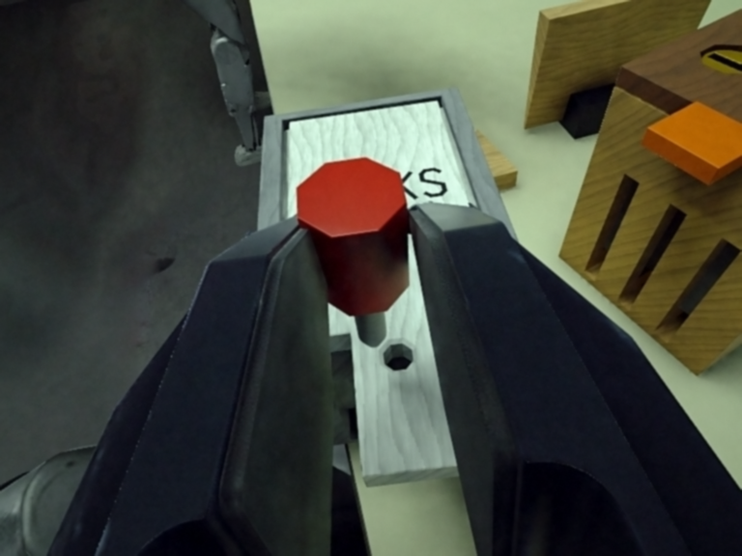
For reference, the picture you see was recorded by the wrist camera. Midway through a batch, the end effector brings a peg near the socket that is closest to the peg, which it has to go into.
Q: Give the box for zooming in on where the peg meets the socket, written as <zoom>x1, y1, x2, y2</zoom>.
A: <zoom>250, 220, 460, 430</zoom>
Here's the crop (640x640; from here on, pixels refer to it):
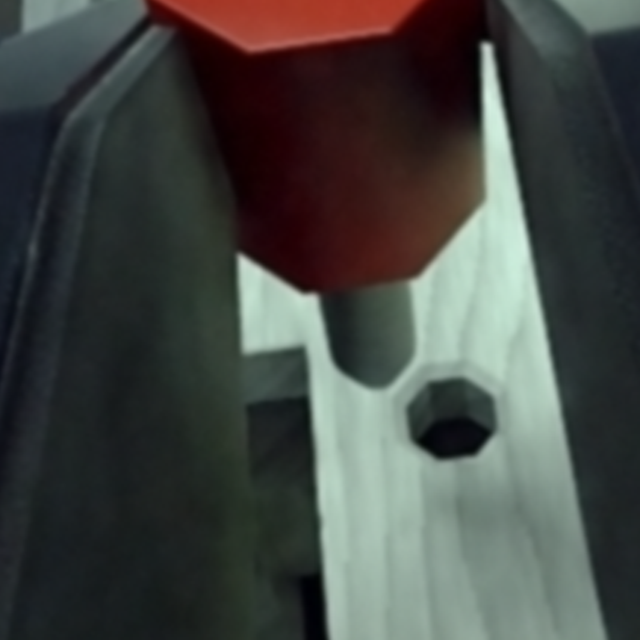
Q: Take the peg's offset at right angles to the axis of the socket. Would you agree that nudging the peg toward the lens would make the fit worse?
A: Yes
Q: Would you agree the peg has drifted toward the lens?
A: Yes
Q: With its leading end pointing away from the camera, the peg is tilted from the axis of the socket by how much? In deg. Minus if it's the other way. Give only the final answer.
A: 1
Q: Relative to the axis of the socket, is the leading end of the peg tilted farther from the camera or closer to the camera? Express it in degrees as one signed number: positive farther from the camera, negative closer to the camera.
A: 1
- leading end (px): [377, 371]
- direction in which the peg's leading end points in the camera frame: [0.08, 0.59, 0.81]
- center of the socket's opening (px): [450, 411]
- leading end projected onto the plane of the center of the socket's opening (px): [396, 466]
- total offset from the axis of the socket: 6.3 mm
